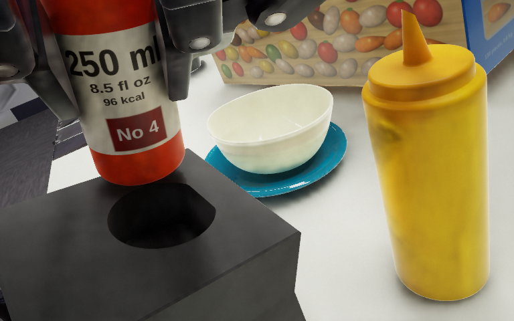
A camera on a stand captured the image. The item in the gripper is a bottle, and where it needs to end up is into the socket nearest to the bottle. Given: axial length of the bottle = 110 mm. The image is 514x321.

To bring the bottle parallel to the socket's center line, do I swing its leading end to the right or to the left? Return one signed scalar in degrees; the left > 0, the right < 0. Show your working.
Leading end at (143, 163)
50 mm back along its center line: (107, 29)
If it were straight, that would be at (125, 26)
The difference has a component of 17.8 px to the left
At about 3.38 px/mm, that's 17.8 / 3.38 = 5.3 mm
Its rear end leans asin(5.3 / 50) = 6° that way, so its leading end points to the right
=> 6
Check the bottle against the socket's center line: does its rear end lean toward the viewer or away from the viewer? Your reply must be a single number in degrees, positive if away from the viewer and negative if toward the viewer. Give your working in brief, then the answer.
If it were straight, the bottle would be seen about 60° from end-on
It's seen about 58° from end-on
Its rear end leans 60 - 58 = 2° toward the viewer, so its leading end points away from the viewer
=> -2
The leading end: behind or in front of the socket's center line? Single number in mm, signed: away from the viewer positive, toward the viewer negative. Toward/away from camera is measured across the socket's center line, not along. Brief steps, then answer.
Leading end at (143, 163), socket at (163, 211)
Gap along the axis ≈ 6.2 mm
Pushed straight in, it lands at (145, 177)
Its miss has a component of 36.8 px away from the viewer
Scale that way ≈ 1.56 px/mm
Offset = 36.8 / 1.56 = 23.6 mm
=> 23.6
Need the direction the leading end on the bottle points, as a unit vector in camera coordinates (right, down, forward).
[0.06, 0.82, 0.56]
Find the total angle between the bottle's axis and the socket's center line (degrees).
6°
